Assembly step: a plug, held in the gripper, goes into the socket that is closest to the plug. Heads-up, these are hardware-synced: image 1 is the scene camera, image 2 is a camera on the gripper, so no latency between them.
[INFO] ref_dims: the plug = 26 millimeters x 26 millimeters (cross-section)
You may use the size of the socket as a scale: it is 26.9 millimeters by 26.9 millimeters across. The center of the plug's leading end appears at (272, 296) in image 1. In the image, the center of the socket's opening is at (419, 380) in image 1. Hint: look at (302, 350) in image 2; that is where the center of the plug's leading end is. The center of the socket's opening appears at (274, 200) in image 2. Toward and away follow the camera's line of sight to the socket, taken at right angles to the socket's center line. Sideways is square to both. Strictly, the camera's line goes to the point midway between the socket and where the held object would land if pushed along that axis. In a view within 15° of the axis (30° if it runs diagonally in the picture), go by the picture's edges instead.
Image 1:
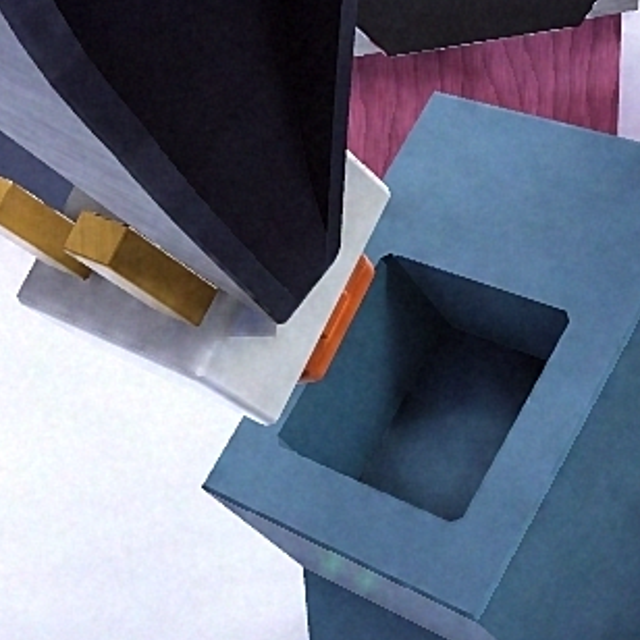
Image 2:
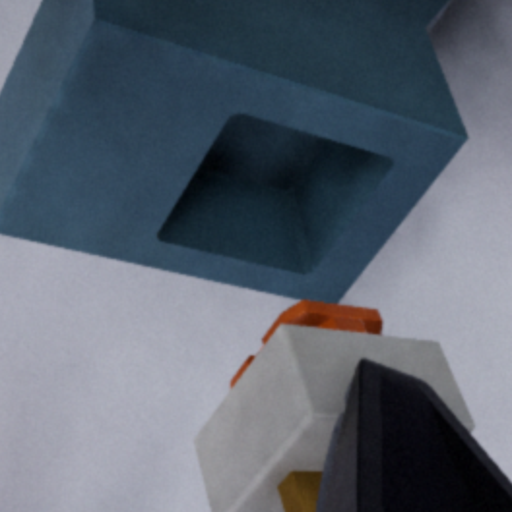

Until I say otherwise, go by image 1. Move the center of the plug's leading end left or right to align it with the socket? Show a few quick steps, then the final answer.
Leading end at (272, 296), socket at (419, 380)
Gap along the axis ≈ 22.9 mm
Pushed straight in, it lands at (364, 390)
Its miss has a component of 47.1 px left
Scale that way ≈ 8.77 px/mm
Offset = 47.1 / 8.77 = 5.4 mm
=> Right

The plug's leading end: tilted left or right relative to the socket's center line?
Right

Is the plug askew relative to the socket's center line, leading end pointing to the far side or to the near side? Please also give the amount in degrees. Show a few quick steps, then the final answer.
Leading end at (272, 296)
10 mm back along its center line: (222, 259)
If it were straight, that would be at (226, 249)
The difference has a component of 3.9 px to the near side
At about 7.31 px/mm, that's 3.9 / 7.31 = 0.5 mm
Its back end leans asin(0.5 / 10) = 3° that way, so its leading end points to the far side
=> Far side, 3 degrees

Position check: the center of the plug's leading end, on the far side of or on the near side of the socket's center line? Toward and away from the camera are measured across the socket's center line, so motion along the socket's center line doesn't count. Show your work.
Image 1: leading end at (272, 296), socket at (419, 380)
Image 2: leading end at (302, 350), socket at (274, 200)
Let g be the gap along the axis, d the offset away from image 1's camera, and s the offset to the right in image 1
s ≈ -5.4 mm
In image 1 it looks 16.6 mm out along the axis: 0.58 g + 0.81 d + 0.02 s = 16.6
In image 2 it looks -0.5 mm across the axis (right is positive): -0.84 d - 0.55 s = -0.5
Solving: g = 23.0 mm, d = 4.1 mm
=> Far side

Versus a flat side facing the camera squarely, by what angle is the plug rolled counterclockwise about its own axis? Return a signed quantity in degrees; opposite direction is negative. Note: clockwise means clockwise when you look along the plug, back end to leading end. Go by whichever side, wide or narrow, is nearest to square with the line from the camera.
12
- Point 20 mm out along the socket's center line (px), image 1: (343, 296)
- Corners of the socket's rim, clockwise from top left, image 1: (384, 250), (574, 313), (458, 525), (272, 443)
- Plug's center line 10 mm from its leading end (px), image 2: (323, 410)
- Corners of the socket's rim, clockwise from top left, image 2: (233, 110), (397, 159), (310, 276), (153, 239)
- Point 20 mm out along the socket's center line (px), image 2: (296, 303)
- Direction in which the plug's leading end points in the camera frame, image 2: [-0.28, -0.72, 0.63]
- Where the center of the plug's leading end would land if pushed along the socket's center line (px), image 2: (277, 230)

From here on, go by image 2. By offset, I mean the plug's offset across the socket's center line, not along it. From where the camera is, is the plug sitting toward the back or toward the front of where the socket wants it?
back
